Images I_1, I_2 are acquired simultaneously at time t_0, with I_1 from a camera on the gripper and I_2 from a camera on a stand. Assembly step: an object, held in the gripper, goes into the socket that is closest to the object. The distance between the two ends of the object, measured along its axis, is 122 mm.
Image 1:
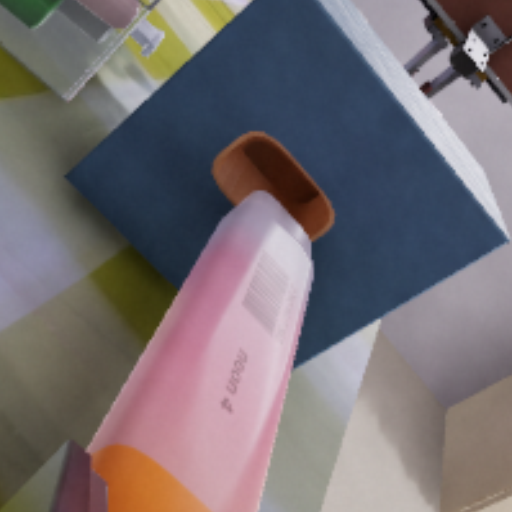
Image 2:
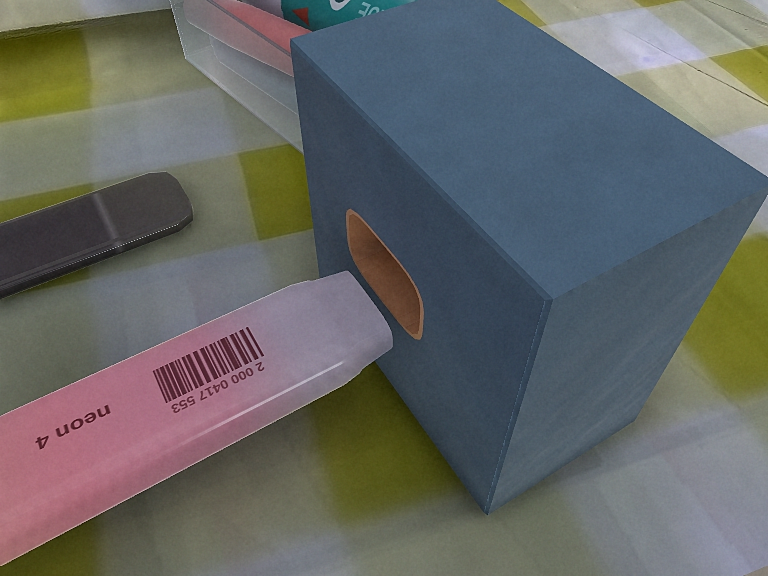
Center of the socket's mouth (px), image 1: (273, 193)
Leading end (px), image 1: (276, 225)
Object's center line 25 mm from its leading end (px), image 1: (255, 278)
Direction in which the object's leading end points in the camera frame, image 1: [0.20, -0.45, 0.87]
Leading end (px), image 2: (368, 308)
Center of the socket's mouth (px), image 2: (382, 273)
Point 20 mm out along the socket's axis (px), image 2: (304, 309)
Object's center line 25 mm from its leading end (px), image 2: (266, 358)
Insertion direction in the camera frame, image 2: [0.85, -0.40, 0.33]
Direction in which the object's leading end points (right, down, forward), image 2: [0.86, -0.41, 0.30]
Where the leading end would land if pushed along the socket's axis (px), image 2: (394, 295)
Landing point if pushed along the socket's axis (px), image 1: (279, 214)
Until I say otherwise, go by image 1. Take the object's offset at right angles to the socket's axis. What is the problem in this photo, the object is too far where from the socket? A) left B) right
B
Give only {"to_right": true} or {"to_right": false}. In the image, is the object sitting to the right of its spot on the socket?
{"to_right": true}
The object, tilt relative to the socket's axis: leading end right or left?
Right
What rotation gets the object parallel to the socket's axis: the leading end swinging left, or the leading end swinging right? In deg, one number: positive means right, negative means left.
-2
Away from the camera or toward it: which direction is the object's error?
Away from the camera.
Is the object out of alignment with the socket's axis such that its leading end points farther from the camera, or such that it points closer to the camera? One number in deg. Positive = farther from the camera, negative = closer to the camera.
-1
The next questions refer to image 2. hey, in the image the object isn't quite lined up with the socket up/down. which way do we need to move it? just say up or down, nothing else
up
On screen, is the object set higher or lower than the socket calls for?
lower
